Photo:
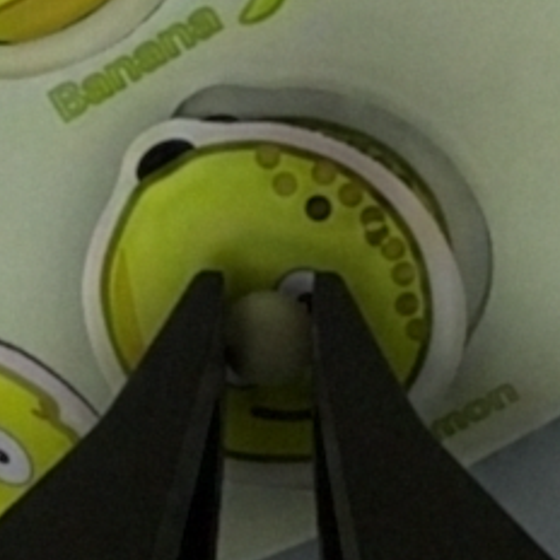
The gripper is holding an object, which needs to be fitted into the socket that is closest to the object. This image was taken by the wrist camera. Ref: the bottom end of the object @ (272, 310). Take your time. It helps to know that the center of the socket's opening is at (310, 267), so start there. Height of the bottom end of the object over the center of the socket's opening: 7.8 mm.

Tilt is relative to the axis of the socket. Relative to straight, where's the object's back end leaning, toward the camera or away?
It's leaning toward the camera.
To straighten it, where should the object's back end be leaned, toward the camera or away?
It should be leaned away from the camera.
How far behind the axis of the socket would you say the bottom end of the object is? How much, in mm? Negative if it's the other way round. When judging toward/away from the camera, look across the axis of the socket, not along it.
3.6
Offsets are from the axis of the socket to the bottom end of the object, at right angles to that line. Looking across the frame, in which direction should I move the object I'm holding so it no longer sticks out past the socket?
To the right.
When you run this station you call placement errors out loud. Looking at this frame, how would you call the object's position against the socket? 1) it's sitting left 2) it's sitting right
1
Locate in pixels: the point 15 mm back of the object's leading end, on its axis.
(269, 343)
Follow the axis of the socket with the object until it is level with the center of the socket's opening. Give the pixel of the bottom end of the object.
(275, 287)
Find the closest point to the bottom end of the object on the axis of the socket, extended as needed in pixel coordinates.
(309, 289)
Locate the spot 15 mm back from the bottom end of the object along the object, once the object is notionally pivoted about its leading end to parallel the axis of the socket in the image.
(265, 363)
